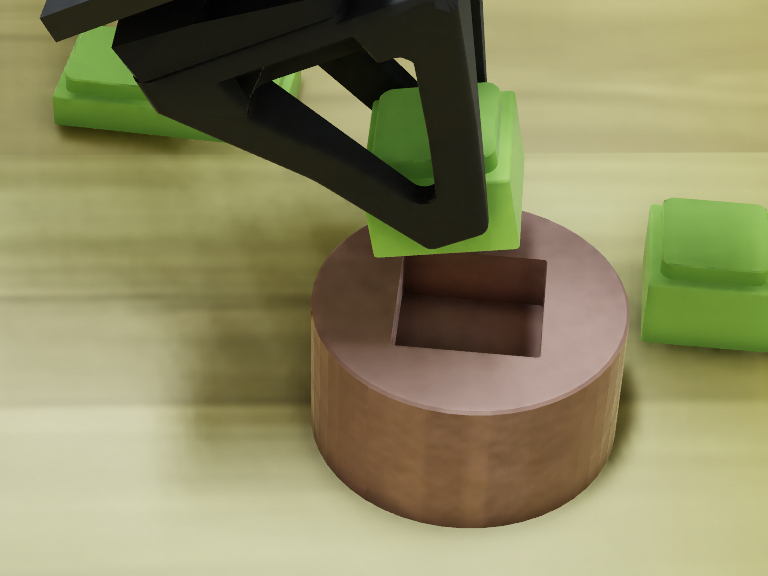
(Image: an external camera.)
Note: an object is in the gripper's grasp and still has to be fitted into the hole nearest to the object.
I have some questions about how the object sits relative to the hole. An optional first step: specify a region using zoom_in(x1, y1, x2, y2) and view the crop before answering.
zoom_in(320, 110, 680, 470)
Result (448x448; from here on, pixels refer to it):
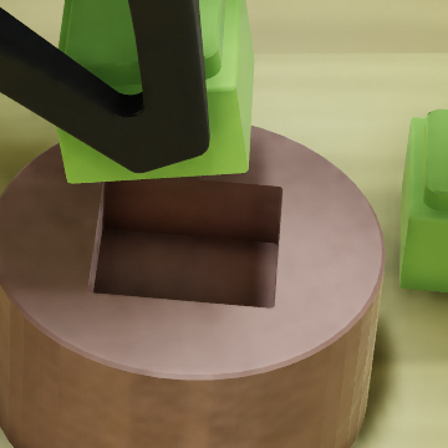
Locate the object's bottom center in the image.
(162, 120)
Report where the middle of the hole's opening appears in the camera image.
(187, 238)
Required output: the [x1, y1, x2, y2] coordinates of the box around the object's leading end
[66, 58, 254, 185]
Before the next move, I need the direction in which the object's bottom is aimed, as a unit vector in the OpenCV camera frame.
[0.15, 0.74, 0.65]
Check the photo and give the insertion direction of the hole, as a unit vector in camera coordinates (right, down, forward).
[-0.02, 0.75, 0.66]
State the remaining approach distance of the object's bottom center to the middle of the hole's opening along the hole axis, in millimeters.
27 mm
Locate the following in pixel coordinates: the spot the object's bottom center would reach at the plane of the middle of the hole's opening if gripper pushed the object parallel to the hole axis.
(156, 235)
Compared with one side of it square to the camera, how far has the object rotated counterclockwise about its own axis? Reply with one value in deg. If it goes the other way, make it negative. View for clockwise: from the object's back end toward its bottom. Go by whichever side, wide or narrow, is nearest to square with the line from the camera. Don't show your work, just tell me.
-9.6
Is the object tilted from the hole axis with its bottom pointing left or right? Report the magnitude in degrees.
10.1° right
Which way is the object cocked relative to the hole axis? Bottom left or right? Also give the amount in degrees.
10.1° right
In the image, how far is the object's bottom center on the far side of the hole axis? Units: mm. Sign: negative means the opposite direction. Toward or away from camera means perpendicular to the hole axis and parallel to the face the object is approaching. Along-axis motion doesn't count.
0
